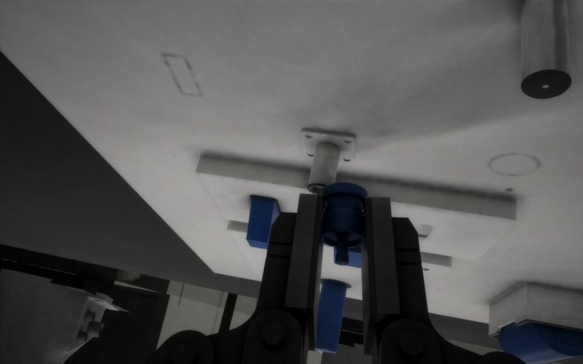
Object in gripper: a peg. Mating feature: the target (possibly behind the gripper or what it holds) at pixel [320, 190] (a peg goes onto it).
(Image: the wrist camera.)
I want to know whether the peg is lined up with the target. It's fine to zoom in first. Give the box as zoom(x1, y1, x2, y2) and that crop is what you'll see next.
zoom(300, 140, 440, 280)
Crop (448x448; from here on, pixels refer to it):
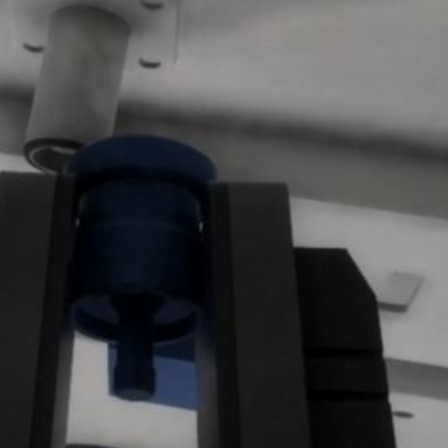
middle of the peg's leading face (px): x=140, y=171
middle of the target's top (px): x=63, y=162
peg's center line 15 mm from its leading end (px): x=136, y=318
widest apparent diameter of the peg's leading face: 154 px
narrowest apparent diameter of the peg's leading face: 75 px
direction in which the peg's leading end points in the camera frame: [0.08, -0.86, 0.51]
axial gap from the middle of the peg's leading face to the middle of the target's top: 2.1 mm
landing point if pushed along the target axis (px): x=143, y=150

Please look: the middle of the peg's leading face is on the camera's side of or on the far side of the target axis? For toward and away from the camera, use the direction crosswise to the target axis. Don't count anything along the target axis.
camera's side

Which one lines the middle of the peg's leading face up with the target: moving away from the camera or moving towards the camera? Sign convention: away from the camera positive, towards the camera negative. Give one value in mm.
6.1

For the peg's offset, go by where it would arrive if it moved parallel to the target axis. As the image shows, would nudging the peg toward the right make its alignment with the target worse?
Yes

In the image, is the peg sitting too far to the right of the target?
Yes

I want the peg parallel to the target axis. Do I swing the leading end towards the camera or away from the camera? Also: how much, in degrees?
6.5 degrees towards

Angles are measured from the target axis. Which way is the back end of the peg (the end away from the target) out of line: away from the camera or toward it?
Toward it

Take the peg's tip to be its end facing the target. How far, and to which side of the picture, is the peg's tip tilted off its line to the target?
6.9° to the left

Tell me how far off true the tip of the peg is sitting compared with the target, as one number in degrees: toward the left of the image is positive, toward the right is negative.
6.9°
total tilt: 9.5 degrees
